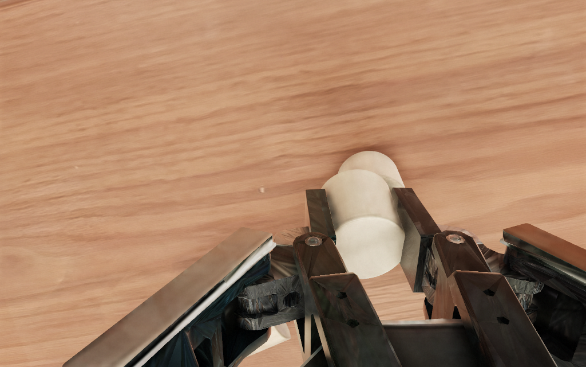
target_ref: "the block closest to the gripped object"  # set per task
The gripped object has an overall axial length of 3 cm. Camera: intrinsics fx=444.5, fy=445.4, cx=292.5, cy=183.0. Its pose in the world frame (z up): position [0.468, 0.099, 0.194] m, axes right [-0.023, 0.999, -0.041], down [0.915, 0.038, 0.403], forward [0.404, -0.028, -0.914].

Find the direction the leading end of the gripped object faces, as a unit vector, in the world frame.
[-0.17, -0.07, -0.98]
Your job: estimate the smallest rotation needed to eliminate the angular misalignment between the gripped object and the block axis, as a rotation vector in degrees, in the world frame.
[4, -10, 0]
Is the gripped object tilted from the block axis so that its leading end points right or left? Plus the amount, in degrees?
1 degree left
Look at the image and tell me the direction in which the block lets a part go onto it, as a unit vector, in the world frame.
[0.00, 0.00, -1.00]
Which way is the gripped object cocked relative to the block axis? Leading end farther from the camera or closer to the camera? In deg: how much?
10 degrees closer
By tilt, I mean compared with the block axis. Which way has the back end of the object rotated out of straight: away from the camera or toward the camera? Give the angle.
Away from the camera, 10°
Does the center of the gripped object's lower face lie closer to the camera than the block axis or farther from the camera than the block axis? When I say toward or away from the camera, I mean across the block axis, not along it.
closer
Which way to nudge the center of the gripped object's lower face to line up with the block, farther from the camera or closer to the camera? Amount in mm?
7.6 mm farther
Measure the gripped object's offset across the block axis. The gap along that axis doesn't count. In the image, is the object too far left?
Yes
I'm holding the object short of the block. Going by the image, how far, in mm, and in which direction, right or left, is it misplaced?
7.3 mm, left
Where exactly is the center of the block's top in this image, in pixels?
(374, 208)
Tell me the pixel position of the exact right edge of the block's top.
(410, 200)
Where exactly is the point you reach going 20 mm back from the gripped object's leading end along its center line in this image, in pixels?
(361, 231)
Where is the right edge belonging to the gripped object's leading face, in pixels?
(389, 190)
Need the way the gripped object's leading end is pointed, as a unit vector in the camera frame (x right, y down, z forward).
[-0.03, -0.55, 0.83]
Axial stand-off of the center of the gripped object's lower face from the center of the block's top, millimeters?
2.9 mm
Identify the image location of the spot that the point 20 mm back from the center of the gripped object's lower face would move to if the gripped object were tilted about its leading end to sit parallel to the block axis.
(358, 223)
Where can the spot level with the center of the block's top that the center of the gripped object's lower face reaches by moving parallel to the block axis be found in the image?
(353, 195)
